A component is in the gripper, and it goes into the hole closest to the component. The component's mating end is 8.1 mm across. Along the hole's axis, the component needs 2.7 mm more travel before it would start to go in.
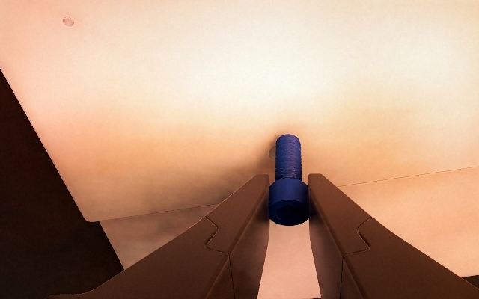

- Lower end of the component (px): (288, 143)
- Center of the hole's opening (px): (282, 152)
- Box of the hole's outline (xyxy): [269, 143, 294, 162]
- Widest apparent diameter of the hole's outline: 26 px
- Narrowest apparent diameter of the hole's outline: 18 px
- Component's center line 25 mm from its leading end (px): (288, 203)
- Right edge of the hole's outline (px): (295, 149)
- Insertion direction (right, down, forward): [-0.10, -0.69, 0.71]
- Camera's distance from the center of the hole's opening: 15.9 cm
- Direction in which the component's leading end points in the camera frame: [0.07, -0.71, 0.70]
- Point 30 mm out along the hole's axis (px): (298, 223)
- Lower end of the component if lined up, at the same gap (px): (283, 158)
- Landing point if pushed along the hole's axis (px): (286, 137)
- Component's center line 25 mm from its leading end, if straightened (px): (303, 202)
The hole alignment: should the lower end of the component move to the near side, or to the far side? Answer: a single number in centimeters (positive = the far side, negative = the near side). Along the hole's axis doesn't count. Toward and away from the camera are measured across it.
0.67
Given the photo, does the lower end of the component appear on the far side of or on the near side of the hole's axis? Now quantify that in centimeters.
Near side, 0.67 cm
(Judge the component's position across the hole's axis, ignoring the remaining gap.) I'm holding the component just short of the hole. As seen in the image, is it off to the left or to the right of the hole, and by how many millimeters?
To the right, 2.7 mm
